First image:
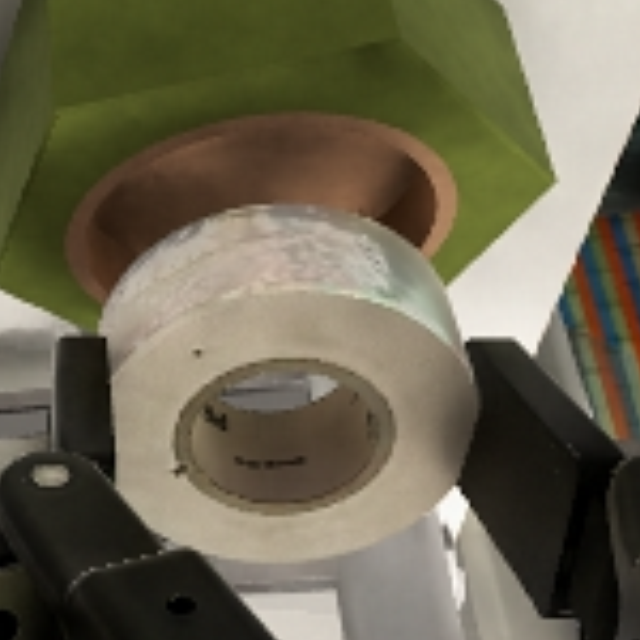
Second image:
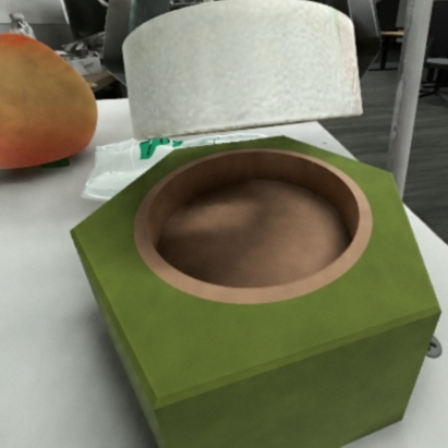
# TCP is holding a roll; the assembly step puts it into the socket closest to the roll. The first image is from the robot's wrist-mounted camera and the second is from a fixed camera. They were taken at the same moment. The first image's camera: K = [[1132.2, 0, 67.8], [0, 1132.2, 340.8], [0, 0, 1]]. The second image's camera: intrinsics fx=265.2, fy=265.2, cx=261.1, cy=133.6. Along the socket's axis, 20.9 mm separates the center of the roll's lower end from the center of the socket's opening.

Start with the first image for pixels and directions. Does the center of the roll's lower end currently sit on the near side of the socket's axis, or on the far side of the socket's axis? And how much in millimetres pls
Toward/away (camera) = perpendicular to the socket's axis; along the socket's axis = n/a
near side, 0.3 mm

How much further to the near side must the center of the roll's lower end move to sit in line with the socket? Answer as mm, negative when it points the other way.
-0.3

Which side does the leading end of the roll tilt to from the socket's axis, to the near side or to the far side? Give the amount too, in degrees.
far side, 22 deg

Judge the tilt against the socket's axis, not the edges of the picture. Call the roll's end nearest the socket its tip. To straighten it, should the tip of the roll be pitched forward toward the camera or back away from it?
The tip should be pitched forward toward the camera.

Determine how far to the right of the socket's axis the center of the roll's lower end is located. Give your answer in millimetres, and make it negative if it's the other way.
-0.3

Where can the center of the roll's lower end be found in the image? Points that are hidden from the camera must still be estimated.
(271, 350)

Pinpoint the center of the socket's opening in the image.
(257, 239)

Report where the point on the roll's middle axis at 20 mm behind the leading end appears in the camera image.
(283, 441)

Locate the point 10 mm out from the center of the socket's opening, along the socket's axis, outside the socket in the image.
(265, 291)

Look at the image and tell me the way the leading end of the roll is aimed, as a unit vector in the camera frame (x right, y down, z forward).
[0.06, -0.64, 0.77]

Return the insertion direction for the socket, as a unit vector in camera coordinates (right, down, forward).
[-0.04, -0.88, 0.48]

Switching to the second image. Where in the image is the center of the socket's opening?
(253, 196)

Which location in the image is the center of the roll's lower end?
(250, 128)

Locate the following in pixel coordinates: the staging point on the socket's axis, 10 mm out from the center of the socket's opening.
(252, 165)

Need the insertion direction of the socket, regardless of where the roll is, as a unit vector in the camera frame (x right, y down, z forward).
[0.02, 0.92, 0.39]

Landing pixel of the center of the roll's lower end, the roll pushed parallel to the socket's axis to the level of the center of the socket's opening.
(252, 195)

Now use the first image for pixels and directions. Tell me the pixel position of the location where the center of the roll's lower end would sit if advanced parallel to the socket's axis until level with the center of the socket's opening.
(255, 238)

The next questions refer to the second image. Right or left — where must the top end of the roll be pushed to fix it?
It must be pushed to the right.

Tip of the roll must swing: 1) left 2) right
1
